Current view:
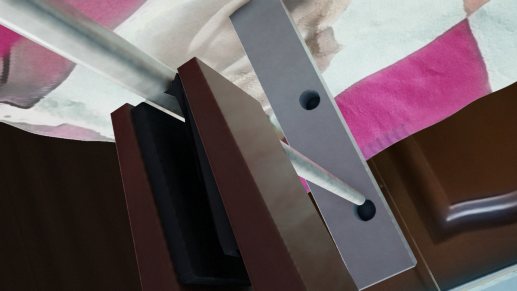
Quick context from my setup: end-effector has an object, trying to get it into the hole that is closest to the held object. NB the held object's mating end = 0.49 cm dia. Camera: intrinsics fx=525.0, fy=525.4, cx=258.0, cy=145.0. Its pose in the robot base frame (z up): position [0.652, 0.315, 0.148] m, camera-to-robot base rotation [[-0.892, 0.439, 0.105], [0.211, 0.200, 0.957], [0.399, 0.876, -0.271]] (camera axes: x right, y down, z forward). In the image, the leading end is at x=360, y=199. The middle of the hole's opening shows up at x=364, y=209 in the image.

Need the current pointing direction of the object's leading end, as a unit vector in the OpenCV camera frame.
[0.45, 0.25, 0.85]
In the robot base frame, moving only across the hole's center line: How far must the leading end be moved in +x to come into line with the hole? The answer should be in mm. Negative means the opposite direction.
3.4
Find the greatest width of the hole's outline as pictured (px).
23 px
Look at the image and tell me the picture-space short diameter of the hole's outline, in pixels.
22 px
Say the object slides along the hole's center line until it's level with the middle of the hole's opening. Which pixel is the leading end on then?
x=369, y=203
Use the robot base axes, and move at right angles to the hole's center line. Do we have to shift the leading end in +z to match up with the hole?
yes
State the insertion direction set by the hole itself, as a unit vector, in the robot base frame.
[-0.11, 0.99, 0.00]
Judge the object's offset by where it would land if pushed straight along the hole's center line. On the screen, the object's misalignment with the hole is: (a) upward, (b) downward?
(a) upward
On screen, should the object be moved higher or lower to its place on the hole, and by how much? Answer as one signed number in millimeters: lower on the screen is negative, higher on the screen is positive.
-3.0 mm
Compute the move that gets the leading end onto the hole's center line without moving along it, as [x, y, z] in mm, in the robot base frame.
[3.4, 0.4, 1.7]
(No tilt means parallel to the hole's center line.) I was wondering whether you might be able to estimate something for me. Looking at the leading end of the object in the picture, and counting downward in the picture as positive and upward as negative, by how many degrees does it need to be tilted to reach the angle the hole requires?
-7°
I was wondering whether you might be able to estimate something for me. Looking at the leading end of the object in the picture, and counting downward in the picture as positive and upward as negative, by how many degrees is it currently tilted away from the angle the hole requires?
+7°
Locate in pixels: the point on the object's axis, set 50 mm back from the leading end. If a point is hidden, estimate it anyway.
x=316, y=174
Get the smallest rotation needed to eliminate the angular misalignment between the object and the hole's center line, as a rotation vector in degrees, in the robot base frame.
[-10, -1, -5]
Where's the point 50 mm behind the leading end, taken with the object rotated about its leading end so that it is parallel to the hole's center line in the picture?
x=340, y=192
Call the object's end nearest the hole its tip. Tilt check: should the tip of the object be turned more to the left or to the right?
left
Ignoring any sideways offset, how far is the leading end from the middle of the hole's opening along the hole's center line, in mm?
Can't tell exactly from nearly end-on: roughly 16 to 42 mm. A look from the side would help.
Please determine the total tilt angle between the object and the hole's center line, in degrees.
11 deg
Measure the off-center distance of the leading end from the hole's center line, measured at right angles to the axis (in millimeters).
3.8 mm
